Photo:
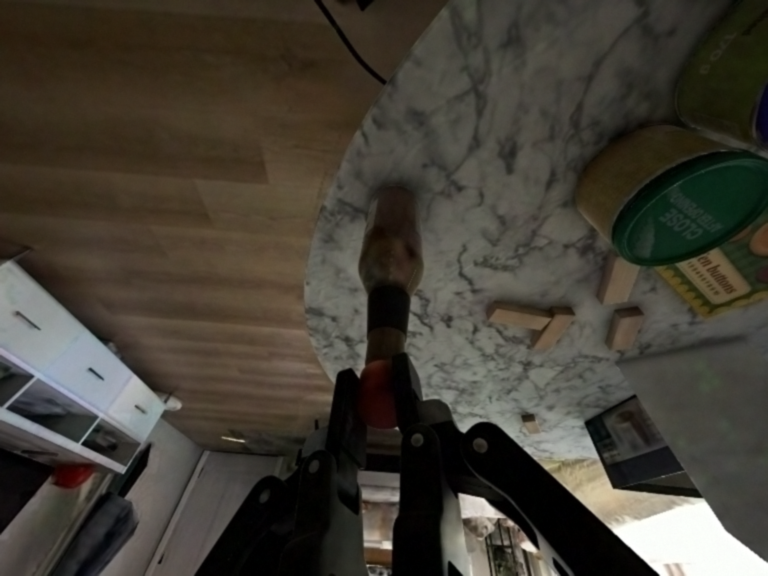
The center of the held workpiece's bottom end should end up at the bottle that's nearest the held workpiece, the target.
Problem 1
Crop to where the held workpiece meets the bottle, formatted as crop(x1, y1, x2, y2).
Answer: crop(330, 340, 430, 440)
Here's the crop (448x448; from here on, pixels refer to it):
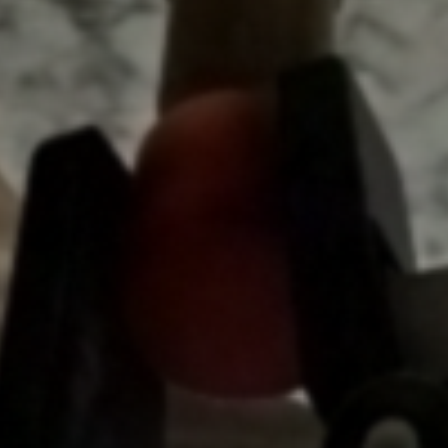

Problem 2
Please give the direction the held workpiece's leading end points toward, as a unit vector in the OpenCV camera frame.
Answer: [0.06, -0.36, 0.93]

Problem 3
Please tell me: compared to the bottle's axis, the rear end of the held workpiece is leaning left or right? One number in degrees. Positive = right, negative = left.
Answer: -1

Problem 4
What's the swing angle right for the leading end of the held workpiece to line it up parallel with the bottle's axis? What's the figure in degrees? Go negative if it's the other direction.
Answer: -1

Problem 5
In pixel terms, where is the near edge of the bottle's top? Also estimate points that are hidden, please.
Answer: (248, 65)

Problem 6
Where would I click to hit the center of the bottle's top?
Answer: (245, 116)

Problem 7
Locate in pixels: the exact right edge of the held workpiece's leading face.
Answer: (352, 191)

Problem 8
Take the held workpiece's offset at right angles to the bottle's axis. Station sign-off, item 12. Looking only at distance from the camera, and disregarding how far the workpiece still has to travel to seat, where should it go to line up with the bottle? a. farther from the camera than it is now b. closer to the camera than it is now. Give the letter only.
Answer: b

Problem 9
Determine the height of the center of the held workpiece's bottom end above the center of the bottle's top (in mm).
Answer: 7 mm

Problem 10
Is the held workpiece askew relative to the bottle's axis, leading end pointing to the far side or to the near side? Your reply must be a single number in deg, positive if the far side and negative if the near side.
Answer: 22

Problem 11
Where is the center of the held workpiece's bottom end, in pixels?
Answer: (241, 181)

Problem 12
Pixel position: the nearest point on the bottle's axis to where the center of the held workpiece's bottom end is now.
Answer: (241, 174)

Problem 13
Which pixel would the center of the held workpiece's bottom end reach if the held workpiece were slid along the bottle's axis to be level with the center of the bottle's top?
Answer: (245, 123)

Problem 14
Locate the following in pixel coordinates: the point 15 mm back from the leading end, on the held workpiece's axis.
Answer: (232, 281)

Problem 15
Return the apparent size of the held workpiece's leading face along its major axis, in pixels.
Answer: 218 px

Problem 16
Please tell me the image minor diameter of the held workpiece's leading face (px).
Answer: 178 px

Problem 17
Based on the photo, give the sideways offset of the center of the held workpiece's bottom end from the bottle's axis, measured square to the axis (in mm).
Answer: 2 mm
